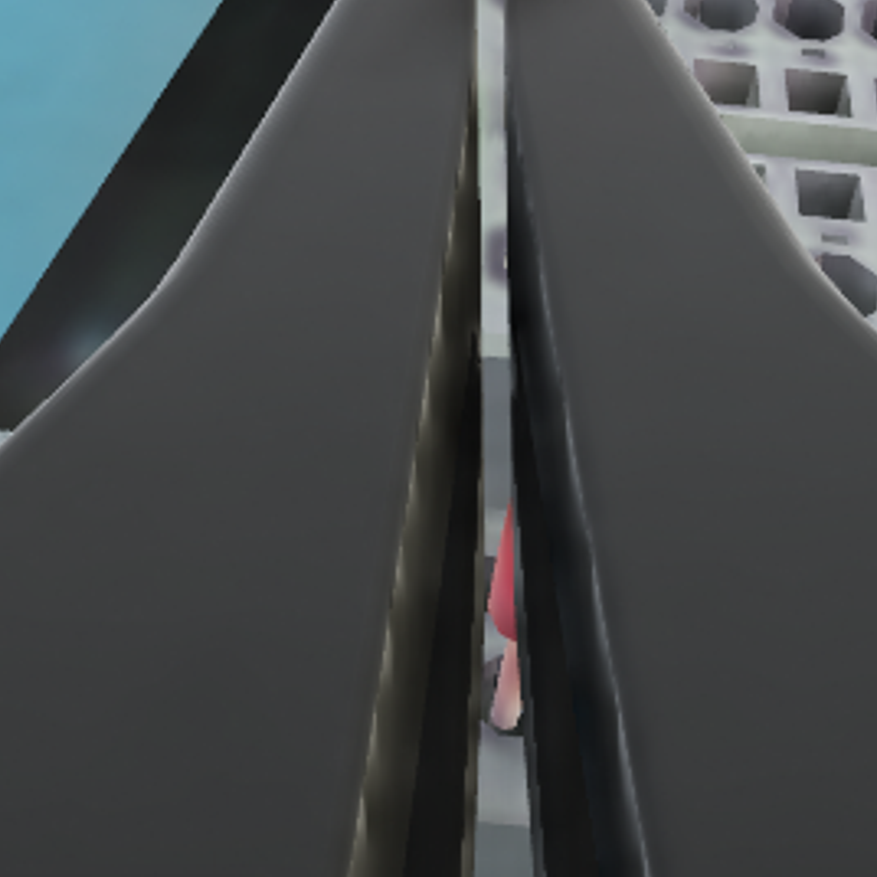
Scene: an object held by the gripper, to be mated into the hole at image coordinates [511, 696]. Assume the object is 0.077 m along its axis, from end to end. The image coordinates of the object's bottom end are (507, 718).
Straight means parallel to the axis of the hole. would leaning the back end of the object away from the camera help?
yes

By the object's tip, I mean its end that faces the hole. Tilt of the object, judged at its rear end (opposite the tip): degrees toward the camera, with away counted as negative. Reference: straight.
6°

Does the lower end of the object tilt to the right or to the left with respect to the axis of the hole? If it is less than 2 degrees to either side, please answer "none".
Right

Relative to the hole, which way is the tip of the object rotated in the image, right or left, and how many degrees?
Right, 8 degrees

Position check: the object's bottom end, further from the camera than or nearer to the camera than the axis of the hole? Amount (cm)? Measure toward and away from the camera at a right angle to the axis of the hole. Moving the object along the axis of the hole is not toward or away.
Nearer, 0.24 cm

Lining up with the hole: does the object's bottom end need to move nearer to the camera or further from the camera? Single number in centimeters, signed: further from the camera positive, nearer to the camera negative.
0.24
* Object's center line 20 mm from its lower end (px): (495, 456)
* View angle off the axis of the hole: 38 degrees
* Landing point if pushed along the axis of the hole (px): (503, 737)
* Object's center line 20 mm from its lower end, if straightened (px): (562, 431)
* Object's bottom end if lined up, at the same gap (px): (514, 677)
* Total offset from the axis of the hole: 0.24 cm
